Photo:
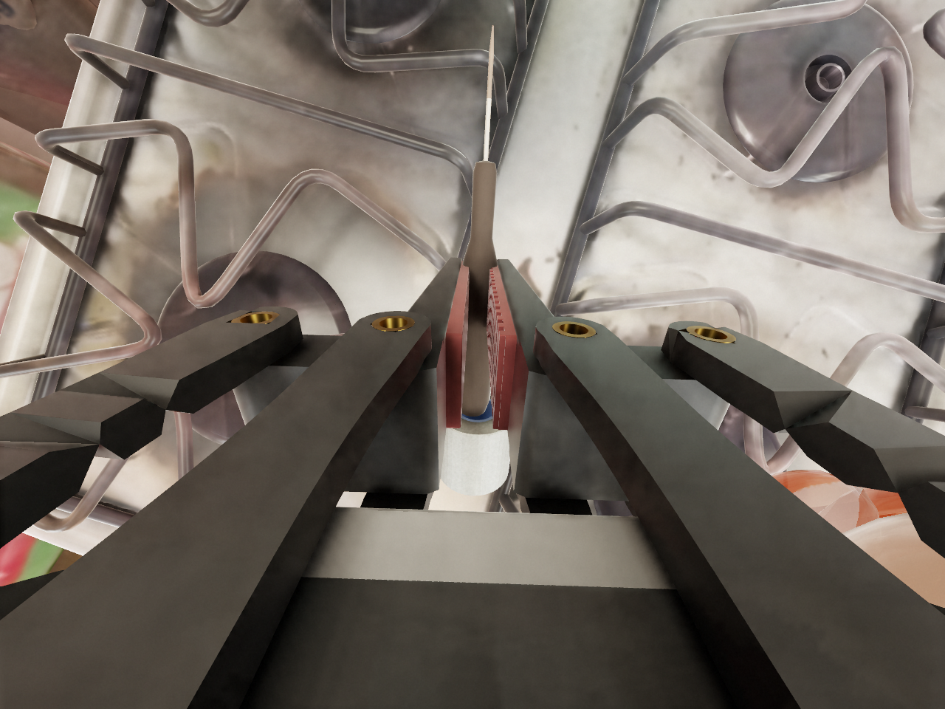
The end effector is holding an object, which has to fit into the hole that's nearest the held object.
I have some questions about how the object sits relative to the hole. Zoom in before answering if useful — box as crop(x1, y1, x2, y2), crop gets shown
crop(390, 300, 560, 470)
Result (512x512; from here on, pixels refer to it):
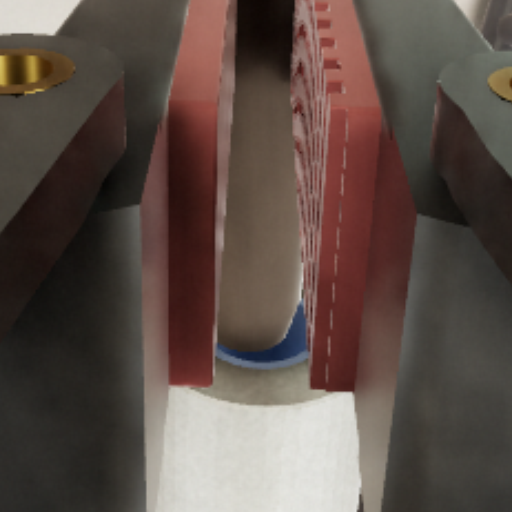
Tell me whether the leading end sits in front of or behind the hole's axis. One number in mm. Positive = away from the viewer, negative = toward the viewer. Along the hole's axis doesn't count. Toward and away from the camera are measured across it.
-2
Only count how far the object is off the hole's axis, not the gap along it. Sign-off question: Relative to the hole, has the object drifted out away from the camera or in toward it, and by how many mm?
In toward the camera, 2 mm
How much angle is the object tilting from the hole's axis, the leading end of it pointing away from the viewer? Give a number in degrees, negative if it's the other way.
0.7
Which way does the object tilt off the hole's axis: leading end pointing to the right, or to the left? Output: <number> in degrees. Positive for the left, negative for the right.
0.1
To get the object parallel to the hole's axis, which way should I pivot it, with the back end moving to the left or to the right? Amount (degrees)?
0.1° left
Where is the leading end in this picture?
(247, 330)
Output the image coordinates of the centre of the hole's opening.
(260, 325)
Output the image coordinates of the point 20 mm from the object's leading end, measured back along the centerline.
(253, 215)
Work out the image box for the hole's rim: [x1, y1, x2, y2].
[204, 292, 316, 362]
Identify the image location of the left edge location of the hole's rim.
(204, 322)
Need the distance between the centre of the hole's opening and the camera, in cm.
14.9 cm
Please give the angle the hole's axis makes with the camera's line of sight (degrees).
52.4
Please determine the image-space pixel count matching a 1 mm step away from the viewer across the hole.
4.2
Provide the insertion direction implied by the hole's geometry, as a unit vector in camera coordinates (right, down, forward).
[-0.04, 0.88, 0.48]
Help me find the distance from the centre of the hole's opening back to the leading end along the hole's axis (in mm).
0
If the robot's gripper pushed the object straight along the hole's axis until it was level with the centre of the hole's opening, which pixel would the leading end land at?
(246, 332)
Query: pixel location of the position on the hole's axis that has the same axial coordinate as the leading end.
(260, 323)
